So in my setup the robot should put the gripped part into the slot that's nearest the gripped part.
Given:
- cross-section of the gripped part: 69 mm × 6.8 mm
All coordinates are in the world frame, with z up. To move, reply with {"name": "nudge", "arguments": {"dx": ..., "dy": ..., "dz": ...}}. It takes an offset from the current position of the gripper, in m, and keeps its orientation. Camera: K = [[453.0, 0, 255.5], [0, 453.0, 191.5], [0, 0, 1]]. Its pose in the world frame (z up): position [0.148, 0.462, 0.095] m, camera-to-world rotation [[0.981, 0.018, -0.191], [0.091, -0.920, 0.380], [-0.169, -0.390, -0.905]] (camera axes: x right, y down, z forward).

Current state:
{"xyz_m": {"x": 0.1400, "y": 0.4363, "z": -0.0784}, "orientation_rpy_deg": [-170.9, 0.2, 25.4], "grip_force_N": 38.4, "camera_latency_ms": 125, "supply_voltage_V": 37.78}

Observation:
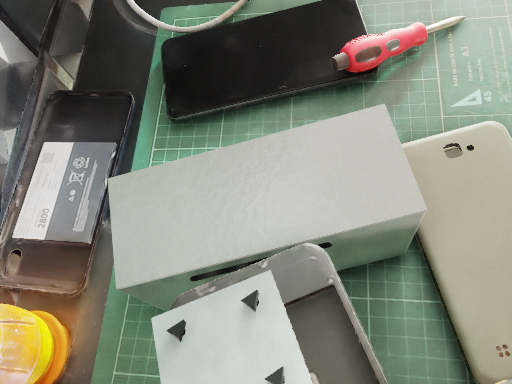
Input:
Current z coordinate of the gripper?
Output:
-0.0784
